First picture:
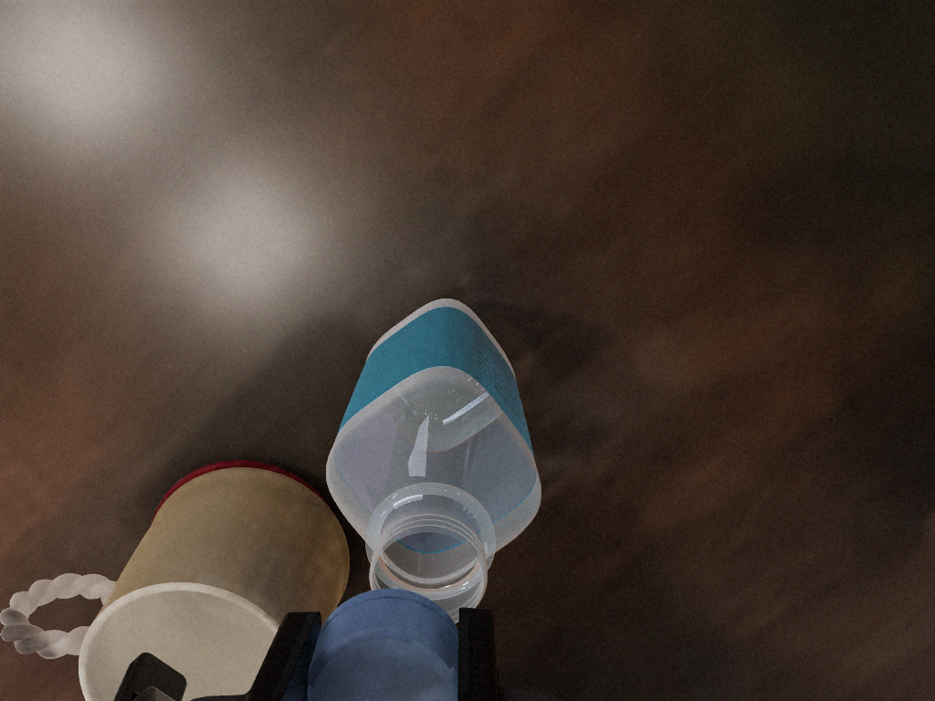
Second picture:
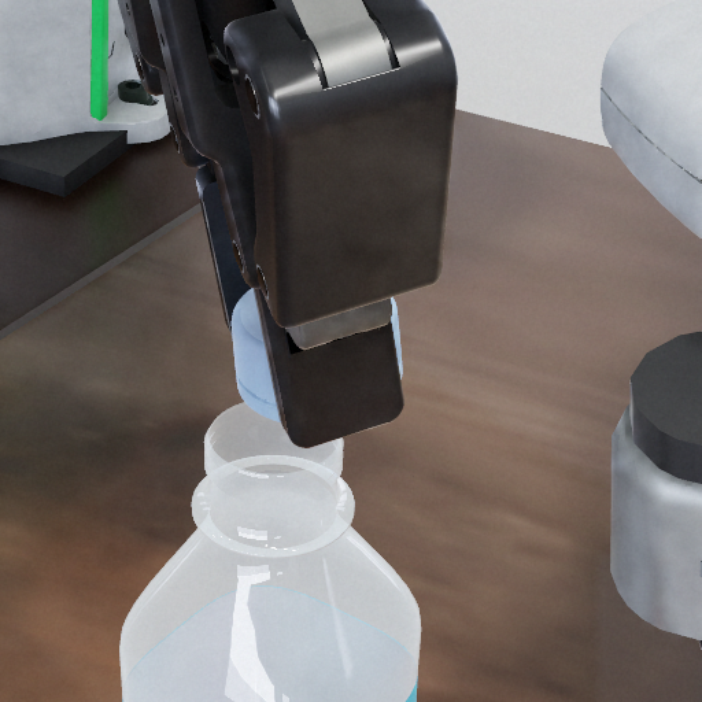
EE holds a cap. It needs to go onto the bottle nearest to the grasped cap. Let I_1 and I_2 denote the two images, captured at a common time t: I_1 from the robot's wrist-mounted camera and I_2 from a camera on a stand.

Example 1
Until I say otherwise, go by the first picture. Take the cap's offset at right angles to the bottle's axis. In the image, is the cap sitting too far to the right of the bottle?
No
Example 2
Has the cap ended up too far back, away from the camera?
Yes
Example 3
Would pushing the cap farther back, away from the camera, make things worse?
Yes
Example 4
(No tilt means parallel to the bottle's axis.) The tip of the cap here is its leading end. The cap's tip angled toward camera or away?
away
